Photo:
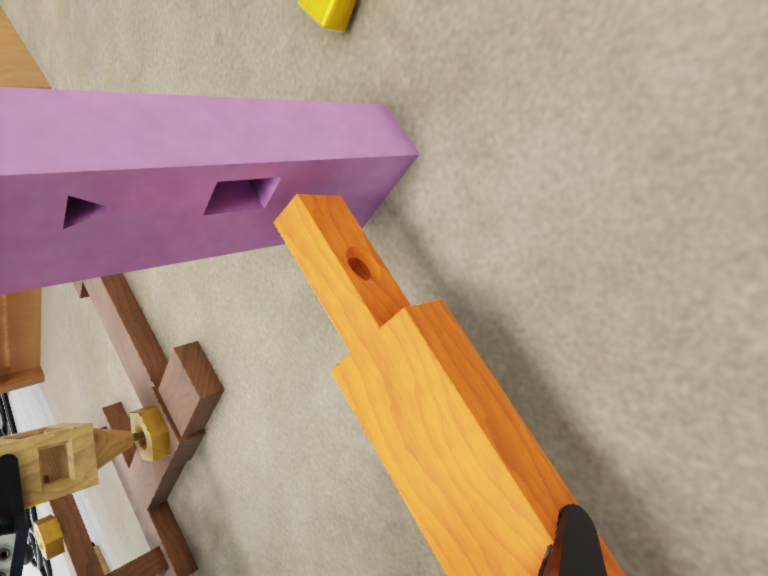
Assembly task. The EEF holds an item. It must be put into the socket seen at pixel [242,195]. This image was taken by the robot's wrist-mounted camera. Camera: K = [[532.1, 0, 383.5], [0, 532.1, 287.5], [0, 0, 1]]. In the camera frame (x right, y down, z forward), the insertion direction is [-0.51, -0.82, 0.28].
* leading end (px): (307, 208)
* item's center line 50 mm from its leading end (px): (401, 360)
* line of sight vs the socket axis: 58.3°
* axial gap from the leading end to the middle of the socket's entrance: 7.1 mm
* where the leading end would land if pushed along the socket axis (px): (296, 189)
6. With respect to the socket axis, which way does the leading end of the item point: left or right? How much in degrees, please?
left, 0.5°
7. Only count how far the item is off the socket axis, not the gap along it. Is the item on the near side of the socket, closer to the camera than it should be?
No
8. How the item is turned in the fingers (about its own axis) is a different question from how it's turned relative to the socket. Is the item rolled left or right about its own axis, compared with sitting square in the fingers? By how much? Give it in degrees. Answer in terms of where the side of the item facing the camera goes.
right, 10.5°
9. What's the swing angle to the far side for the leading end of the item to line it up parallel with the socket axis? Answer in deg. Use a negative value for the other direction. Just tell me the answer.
0.5
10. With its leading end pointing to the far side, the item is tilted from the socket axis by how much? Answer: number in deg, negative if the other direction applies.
-0.5
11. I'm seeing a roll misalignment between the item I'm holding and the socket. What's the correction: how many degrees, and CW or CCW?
10.9° CCW
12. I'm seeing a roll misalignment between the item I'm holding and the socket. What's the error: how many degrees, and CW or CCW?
10.9° CW
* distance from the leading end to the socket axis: 16.9 mm
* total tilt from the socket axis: 0.7°
